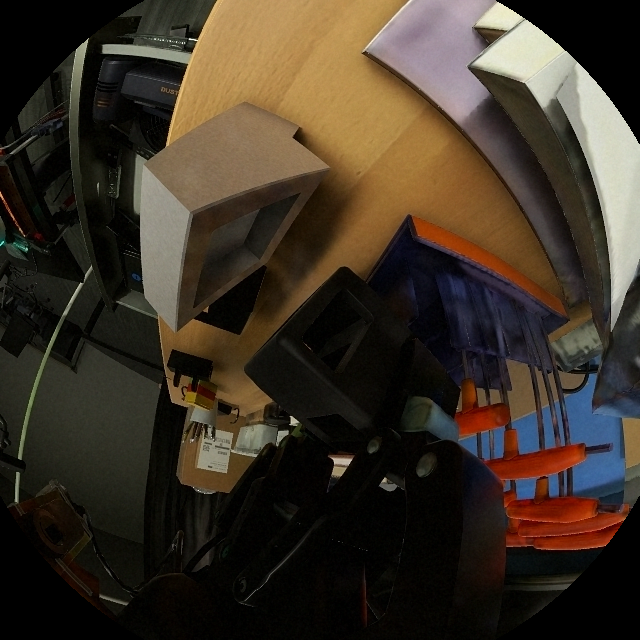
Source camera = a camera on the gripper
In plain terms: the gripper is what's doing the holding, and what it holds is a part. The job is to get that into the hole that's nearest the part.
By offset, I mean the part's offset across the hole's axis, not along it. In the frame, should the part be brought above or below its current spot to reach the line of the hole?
Above
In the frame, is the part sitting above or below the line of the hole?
Below
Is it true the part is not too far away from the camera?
No
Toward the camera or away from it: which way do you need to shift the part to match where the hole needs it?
Toward
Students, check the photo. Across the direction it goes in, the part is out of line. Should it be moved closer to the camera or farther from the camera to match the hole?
Closer
